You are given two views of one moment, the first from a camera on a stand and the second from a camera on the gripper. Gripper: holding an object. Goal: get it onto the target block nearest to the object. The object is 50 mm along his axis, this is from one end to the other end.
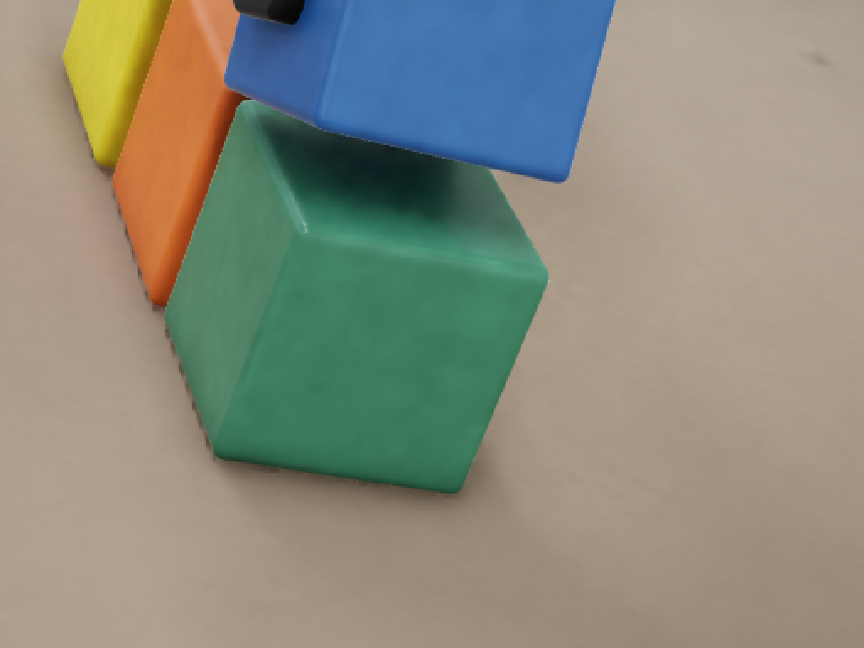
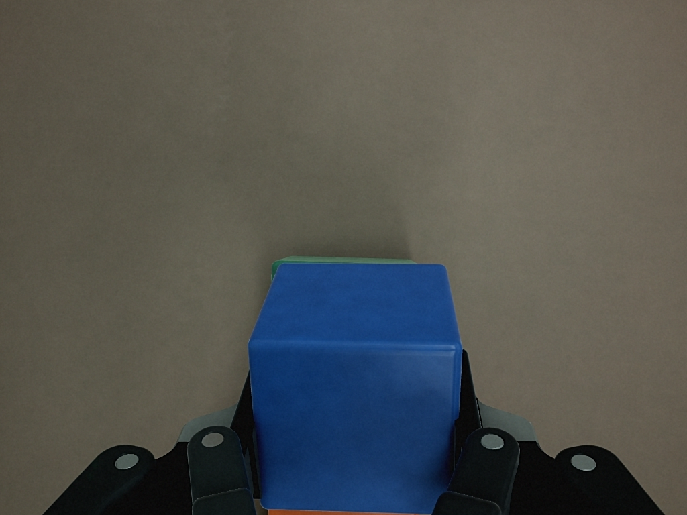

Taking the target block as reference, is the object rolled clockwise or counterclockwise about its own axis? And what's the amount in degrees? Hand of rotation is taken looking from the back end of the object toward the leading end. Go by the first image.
counterclockwise, 2 degrees

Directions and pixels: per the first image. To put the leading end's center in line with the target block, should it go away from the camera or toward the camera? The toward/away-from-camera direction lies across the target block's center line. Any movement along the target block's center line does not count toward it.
away

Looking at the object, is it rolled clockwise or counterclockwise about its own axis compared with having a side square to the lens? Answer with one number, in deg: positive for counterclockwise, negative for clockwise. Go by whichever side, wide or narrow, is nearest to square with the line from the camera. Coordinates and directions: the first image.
24

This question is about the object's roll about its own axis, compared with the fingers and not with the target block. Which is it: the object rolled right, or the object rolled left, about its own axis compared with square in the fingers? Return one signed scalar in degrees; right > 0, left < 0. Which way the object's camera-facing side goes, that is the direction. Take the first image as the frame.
-1

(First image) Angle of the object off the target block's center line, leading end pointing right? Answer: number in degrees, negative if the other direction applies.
7

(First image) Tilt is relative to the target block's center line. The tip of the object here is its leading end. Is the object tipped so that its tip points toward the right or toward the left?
Its tip points toward the right.

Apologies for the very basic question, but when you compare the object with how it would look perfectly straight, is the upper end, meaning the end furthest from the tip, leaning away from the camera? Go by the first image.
Yes

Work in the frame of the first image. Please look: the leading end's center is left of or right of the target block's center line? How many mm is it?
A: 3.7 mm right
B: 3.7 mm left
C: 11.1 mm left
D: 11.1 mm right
B
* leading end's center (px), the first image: (390, 136)
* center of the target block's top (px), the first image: (394, 182)
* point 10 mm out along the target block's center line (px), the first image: (413, 135)
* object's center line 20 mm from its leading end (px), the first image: (418, 27)
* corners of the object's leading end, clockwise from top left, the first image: (218, 86), (456, 141), (569, 187), (316, 129)
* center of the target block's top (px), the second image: (345, 339)
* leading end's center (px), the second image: (362, 335)
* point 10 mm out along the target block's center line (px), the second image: (344, 344)
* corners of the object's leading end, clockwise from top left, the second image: (278, 260), (446, 262), (440, 405), (286, 402)
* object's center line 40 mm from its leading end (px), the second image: (356, 410)
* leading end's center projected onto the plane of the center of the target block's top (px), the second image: (362, 331)
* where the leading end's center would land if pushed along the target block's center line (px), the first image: (372, 184)
